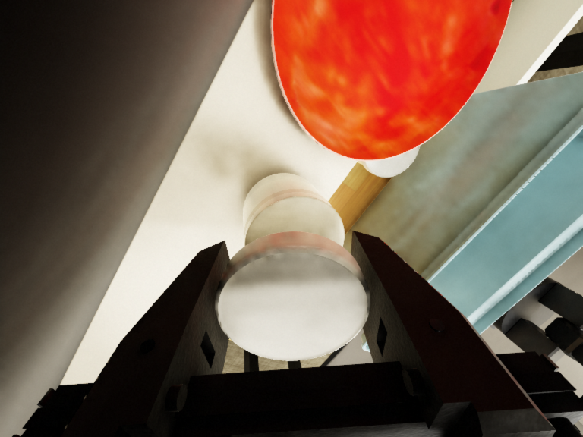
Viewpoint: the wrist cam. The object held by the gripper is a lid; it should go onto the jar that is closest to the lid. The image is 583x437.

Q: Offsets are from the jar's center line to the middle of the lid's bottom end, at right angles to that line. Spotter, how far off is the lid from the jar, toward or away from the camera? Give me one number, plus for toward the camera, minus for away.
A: -4 mm

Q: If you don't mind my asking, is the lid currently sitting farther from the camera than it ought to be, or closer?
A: farther

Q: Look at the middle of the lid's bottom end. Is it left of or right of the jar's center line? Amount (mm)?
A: 7 mm left

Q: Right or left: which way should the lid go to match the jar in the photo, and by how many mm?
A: Right, 7 mm

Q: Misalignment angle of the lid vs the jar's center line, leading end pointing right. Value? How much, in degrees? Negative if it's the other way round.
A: 10
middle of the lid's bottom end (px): (292, 291)
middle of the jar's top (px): (296, 244)
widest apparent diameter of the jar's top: 103 px
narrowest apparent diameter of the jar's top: 86 px
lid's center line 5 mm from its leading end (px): (292, 303)
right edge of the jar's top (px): (344, 227)
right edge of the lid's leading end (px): (362, 275)
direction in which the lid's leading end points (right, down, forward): [-0.02, -0.44, 0.90]
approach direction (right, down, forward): [-0.20, -0.42, 0.89]

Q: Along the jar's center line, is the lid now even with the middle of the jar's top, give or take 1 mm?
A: no
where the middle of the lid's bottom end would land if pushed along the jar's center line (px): (283, 259)
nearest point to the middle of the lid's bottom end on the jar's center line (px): (309, 274)
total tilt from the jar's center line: 10°
